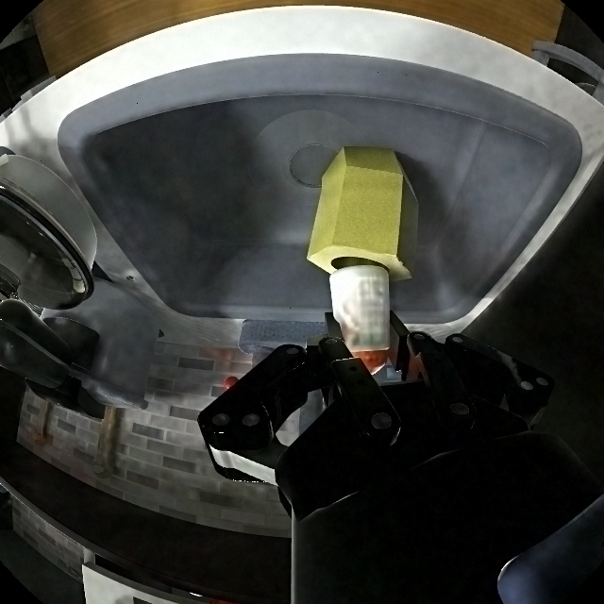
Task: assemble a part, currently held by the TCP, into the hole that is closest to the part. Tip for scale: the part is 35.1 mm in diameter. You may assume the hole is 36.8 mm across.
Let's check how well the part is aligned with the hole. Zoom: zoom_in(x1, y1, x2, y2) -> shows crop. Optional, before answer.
zoom_in(250, 220, 420, 390)
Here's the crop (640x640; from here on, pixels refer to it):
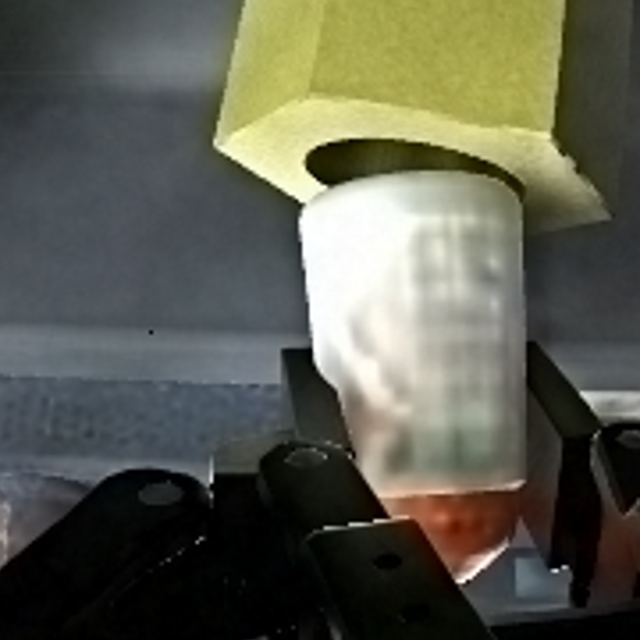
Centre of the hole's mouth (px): [415, 181]
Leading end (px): [408, 199]
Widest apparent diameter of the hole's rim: 226 px
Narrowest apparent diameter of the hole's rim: 72 px
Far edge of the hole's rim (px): [410, 213]
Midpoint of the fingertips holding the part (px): [405, 402]
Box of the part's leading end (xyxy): [301, 166, 515, 226]
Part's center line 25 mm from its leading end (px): [420, 355]
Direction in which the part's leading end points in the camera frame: [-0.03, -0.98, 0.17]
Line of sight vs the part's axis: 75°
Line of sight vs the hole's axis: 72°
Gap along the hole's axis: 4 mm
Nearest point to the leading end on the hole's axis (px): [411, 204]
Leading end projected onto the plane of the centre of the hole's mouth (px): [412, 176]
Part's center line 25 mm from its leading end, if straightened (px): [382, 353]
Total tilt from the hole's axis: 14°
